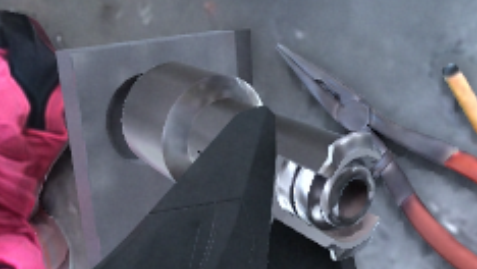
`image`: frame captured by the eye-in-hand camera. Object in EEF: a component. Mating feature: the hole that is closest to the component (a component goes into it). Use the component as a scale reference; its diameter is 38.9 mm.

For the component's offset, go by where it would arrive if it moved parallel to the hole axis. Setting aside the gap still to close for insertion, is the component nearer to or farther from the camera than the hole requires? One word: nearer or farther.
nearer
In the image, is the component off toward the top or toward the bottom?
Top
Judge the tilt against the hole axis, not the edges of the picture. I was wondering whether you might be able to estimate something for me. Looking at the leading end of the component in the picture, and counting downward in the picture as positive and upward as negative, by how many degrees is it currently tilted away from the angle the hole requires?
-6°
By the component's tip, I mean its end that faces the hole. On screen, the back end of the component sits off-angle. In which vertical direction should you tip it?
Up
